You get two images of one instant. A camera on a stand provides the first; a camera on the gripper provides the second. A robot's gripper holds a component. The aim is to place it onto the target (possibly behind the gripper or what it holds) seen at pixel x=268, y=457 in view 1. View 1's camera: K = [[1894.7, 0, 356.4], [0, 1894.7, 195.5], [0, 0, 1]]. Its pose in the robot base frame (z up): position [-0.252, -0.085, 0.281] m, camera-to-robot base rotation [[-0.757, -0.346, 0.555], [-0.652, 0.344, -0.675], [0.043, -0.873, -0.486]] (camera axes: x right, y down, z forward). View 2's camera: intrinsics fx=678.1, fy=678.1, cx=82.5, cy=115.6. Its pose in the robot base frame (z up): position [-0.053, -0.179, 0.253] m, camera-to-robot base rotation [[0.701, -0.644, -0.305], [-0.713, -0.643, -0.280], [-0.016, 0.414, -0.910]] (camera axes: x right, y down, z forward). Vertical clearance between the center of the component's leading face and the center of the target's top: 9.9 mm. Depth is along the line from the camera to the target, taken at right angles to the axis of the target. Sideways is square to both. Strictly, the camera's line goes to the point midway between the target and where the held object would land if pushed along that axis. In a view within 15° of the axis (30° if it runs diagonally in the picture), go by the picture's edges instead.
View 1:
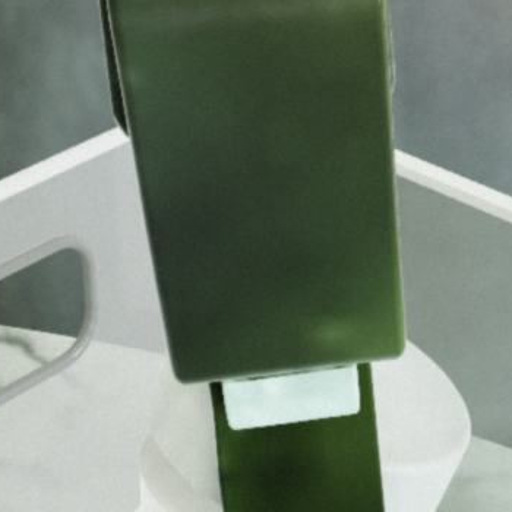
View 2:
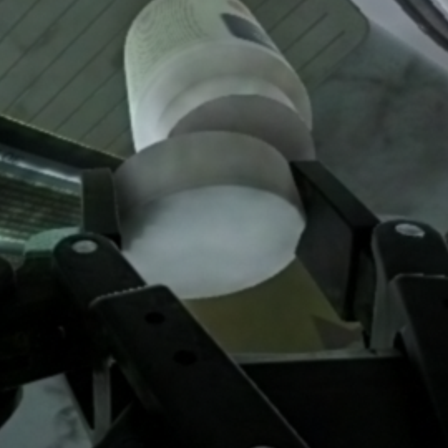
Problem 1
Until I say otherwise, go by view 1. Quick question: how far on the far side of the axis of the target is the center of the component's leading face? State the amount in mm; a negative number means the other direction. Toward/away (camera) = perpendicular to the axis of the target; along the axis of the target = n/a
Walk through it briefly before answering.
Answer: View 1: leading end at (291, 451), target at (268, 457)
View 2: leading end at (196, 195), target at (236, 166)
Let g be the gap along the axis, d the offset away from view 1's camera, and s the offset to the right in view 1
s ≈ 3.6 mm
In view 1 it looks 1.0 mm out along the axis: 0.8 g + 0.6 d = 1.0
In view 2 it looks -11.8 mm across the axis (right is positive): 0.89 d - 0.45 s = -11.8
Solving: g = 9.8 mm, d = -11.4 mm
Answer: -11.4
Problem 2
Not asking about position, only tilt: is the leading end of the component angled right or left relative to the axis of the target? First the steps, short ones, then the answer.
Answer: Leading end at (291, 451)
10 mm back along its center line: (315, 399)
If it were straight, that would be at (292, 397)
The difference has a component of 22.7 px right
At about 6.66 px/mm, that's 22.7 / 6.66 = 3.4 mm
Its tail end leans asin(3.4 / 10) = 20° that way, so its leading end points left
Answer: Left
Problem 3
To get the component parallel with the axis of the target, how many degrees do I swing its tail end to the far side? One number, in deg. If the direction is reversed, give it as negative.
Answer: -4
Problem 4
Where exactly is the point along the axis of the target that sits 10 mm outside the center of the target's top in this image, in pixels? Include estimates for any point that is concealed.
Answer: (269, 406)
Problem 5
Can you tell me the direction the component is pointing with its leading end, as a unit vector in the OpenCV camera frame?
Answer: [-0.38, 0.84, 0.38]
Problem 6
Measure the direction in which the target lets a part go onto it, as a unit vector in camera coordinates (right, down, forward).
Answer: [-0.04, 0.87, 0.49]
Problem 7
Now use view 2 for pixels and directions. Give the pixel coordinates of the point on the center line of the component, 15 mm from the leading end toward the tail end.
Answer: (206, 245)
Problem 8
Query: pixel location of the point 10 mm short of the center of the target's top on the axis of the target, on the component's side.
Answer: (244, 185)
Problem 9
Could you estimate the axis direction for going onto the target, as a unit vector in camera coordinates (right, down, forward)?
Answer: [0.02, -0.41, 0.91]
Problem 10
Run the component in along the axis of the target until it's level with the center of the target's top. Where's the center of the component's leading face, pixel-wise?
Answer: (191, 175)
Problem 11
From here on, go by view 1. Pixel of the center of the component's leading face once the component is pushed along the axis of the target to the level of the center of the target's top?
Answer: (289, 503)
